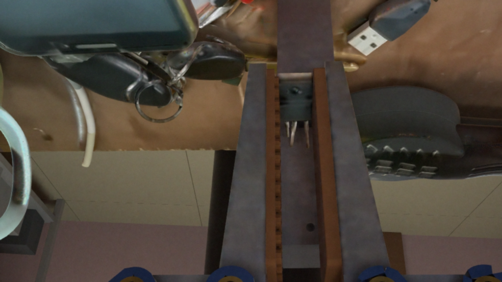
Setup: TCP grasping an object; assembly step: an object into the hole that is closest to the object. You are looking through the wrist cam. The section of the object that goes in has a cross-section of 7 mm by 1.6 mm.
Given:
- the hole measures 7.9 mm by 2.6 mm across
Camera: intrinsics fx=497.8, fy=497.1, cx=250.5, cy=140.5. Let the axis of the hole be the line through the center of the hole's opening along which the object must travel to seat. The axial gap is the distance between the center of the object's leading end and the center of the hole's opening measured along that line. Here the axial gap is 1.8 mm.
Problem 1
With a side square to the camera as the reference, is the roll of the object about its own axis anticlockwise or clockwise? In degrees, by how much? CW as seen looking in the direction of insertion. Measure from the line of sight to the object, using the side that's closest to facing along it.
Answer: 6 degrees clockwise

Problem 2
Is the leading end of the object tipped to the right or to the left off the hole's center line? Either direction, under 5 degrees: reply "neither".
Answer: neither

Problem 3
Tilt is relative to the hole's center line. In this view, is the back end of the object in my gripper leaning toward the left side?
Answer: No

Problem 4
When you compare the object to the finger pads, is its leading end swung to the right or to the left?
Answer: right

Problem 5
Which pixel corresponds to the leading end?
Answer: (299, 147)

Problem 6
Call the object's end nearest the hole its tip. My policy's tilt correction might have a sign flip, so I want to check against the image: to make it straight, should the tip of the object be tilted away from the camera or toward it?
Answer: The tip should be tilted away from the camera.

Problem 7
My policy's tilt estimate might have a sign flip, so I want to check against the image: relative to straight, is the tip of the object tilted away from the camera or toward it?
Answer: The tip is tilted toward the camera.

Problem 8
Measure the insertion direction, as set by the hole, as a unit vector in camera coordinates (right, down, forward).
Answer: [0.17, 0.51, 0.84]

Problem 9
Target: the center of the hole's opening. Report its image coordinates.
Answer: (307, 124)

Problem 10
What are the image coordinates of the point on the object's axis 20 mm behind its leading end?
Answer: (294, 106)

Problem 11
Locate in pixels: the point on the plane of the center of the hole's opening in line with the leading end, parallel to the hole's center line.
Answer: (300, 150)

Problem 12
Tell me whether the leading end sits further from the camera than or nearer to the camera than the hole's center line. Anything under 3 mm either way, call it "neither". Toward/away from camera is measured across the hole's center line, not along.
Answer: nearer

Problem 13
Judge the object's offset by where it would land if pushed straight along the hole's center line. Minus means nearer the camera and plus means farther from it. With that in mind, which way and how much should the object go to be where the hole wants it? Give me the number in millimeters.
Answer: +9.2 mm
